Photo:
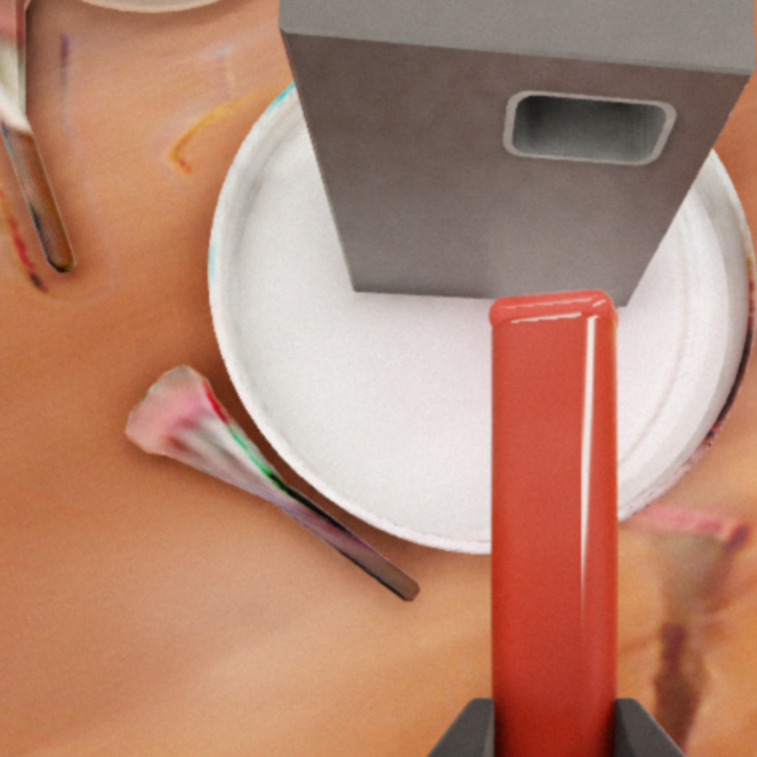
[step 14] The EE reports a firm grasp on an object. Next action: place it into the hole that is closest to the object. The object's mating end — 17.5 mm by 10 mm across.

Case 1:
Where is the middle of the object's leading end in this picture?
(554, 300)

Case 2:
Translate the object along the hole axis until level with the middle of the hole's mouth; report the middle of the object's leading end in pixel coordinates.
(555, 106)

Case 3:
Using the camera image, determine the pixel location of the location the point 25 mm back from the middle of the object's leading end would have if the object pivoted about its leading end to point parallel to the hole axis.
(553, 476)

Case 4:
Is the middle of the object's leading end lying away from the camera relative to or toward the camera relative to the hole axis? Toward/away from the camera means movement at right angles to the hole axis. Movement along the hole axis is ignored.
Toward

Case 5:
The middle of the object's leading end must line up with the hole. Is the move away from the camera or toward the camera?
Away

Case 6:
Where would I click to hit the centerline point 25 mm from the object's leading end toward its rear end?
(554, 478)

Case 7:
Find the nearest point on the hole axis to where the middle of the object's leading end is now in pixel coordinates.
(586, 316)

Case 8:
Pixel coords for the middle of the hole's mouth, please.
(587, 130)

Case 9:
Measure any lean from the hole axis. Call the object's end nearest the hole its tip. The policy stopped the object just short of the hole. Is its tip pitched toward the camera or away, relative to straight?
Its tip is pitched toward the camera.

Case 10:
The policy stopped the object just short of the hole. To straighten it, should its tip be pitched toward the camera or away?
Its tip should be pitched away from the camera.

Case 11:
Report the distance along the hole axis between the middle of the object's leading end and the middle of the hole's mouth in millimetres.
28 mm

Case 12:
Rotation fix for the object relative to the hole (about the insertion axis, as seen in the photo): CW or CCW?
CW

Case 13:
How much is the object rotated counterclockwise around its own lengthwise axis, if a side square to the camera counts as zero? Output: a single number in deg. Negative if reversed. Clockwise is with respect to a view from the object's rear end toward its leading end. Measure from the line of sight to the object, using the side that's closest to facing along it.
14

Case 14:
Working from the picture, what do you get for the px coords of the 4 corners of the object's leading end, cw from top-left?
(485, 293), (608, 282), (620, 307), (506, 316)

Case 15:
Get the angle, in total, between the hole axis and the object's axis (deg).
2
